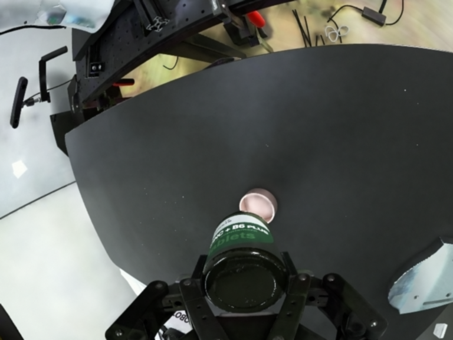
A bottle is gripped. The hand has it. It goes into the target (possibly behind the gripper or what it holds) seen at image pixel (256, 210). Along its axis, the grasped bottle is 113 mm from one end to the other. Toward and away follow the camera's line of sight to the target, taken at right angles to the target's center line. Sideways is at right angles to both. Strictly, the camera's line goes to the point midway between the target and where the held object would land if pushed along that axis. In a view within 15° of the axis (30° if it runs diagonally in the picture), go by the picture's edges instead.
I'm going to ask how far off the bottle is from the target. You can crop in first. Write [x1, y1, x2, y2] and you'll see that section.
[140, 160, 320, 340]
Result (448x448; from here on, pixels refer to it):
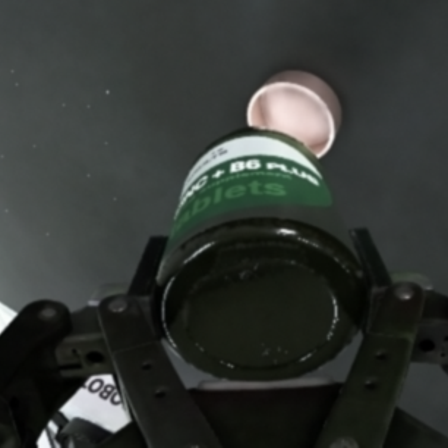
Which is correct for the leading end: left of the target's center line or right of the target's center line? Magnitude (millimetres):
left, 1 mm
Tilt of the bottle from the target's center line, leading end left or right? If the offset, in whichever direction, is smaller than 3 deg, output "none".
left
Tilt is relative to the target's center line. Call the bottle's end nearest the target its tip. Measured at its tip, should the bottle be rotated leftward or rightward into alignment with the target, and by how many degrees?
Rightward, 14.0°
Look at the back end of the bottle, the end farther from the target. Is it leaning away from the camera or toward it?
Toward it
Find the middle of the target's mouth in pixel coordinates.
(289, 124)
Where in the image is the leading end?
(255, 171)
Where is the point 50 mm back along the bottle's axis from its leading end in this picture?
(257, 218)
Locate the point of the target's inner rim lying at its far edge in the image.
(270, 151)
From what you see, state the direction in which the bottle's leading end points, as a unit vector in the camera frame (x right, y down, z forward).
[0.06, -0.10, 0.99]
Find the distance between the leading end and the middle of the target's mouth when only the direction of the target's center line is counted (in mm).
47 mm
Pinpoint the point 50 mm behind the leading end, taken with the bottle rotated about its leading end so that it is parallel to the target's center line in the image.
(207, 236)
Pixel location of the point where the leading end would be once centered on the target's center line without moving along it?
(256, 171)
